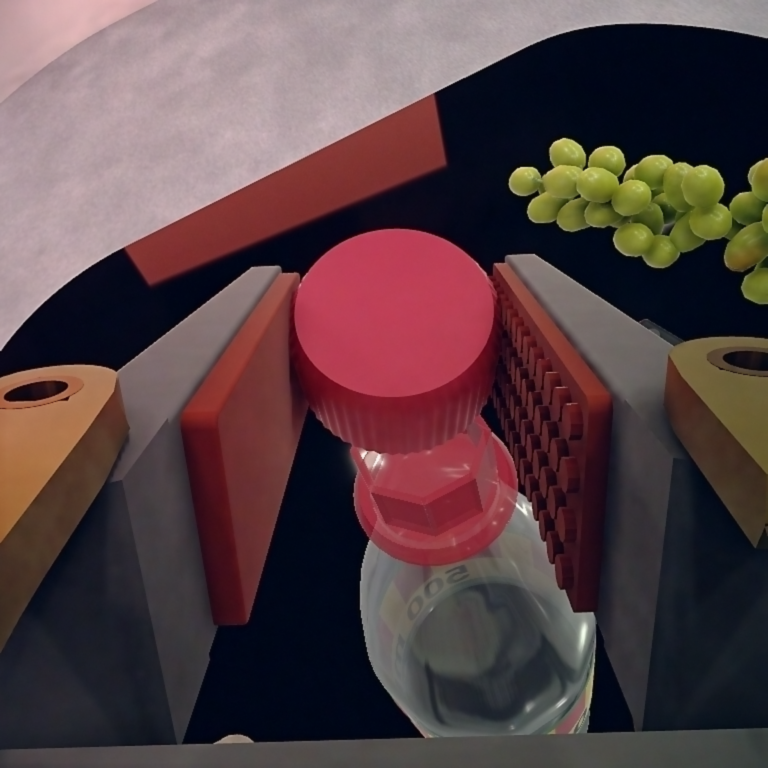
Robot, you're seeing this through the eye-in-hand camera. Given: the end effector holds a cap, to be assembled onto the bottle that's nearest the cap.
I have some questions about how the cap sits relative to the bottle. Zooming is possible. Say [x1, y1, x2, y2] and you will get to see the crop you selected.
[190, 150, 580, 540]
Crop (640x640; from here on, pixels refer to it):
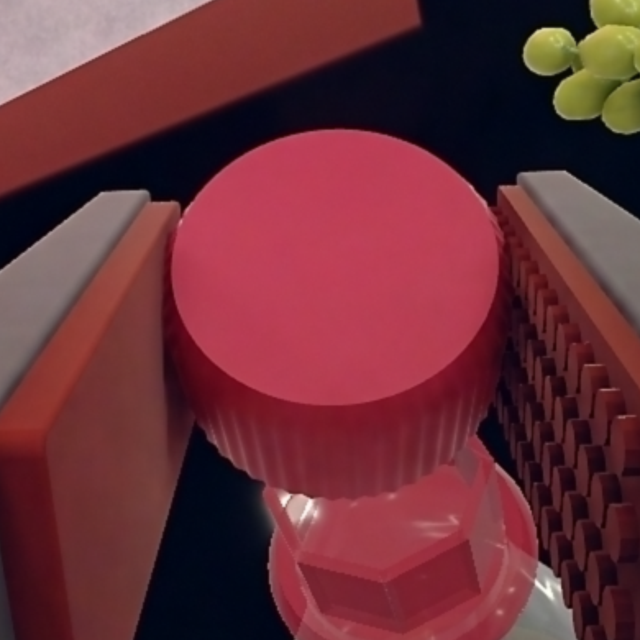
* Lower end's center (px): (339, 351)
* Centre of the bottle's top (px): (376, 477)
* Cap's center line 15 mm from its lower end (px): (334, 265)
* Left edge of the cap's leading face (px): (184, 392)
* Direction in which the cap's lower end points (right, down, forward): [0.05, 0.45, 0.89]
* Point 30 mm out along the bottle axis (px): (315, 293)
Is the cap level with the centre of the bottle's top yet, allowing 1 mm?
No
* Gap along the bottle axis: 19 mm
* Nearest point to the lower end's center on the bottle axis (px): (340, 370)
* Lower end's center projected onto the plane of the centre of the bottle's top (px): (375, 459)
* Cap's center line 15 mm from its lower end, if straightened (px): (304, 242)
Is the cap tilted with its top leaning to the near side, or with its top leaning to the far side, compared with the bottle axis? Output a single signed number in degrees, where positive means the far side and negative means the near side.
-12
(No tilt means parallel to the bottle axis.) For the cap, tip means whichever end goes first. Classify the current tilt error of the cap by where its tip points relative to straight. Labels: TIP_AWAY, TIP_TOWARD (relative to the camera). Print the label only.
TIP_AWAY
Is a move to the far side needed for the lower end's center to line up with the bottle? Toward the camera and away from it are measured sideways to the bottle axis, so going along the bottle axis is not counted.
No
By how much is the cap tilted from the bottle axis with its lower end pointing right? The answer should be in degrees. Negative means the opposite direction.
-7
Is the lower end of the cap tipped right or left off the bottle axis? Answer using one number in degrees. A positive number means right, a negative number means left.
-7
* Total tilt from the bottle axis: 14 degrees
